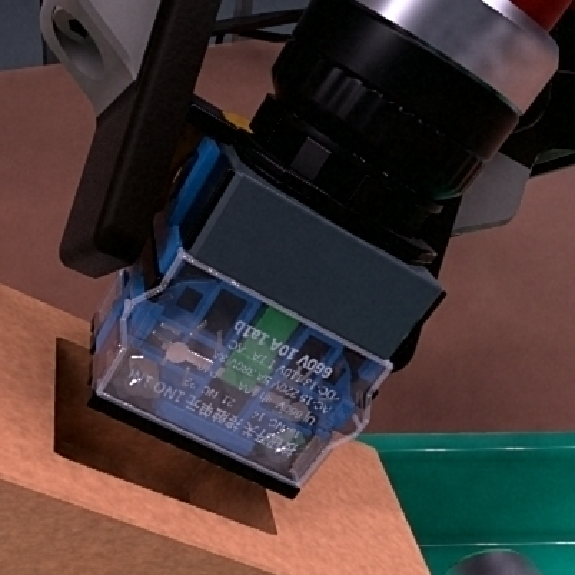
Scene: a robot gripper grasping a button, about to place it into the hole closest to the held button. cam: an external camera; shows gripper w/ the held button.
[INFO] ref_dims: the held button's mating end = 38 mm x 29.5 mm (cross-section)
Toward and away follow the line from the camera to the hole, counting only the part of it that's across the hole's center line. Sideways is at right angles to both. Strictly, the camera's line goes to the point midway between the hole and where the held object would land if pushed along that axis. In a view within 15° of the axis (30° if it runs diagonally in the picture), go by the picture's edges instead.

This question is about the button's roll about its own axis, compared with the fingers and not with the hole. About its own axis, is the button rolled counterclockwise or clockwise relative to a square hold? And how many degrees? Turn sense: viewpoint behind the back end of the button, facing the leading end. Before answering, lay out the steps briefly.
Across its leading end, its midline runs from (88, 360) to (275, 449)
Square in the fingers, that would run from (88, 367) to (272, 442)
So it's rolled about 7° clockwise
So: Clockwise, 7°
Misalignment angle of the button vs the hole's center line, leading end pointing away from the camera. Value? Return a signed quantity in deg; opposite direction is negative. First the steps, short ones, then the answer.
If it were straight, the button would be seen about 61° from end-on
It's seen about 67° from end-on
Its back end leans 67 - 61 = 6° farther from the camera, so its leading end points closer to the camera
So: -6
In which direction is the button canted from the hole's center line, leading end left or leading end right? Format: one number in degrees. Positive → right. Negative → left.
3
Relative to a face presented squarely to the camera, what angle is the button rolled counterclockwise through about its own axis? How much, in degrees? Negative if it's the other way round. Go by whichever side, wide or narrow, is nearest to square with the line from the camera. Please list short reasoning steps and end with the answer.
Across its leading end, its midline runs from (88, 360) to (275, 449)
Square to the camera, that would run from (94, 346) to (276, 466)
So it's rolled about 20° counterclockwise
So: 20
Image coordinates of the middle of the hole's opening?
(163, 432)
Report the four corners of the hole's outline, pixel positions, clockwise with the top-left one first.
(55, 334), (246, 416), (279, 537), (53, 454)
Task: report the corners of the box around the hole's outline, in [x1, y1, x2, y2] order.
[53, 334, 279, 537]
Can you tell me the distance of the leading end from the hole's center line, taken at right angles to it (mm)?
0.3 mm
